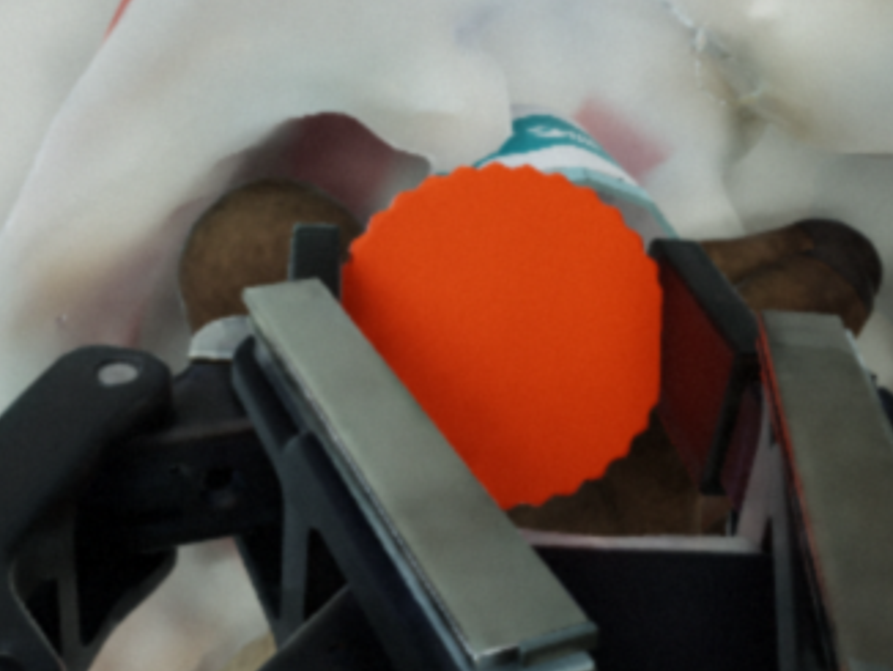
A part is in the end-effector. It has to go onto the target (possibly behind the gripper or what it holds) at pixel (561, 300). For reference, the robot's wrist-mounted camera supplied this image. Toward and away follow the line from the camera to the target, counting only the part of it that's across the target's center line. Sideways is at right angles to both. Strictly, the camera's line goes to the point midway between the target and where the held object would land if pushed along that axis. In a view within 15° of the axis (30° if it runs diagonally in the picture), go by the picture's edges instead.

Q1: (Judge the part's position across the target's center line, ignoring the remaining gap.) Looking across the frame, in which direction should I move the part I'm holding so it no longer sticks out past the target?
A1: To the right.

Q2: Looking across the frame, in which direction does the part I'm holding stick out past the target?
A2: To the left.

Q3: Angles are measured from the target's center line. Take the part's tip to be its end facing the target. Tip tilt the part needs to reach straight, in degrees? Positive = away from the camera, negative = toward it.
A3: -25.9°

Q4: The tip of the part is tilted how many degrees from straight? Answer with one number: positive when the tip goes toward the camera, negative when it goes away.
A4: -25.9°

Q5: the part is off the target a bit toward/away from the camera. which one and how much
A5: toward, 10 mm

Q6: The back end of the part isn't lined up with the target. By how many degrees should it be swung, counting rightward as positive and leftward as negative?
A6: -10.9°
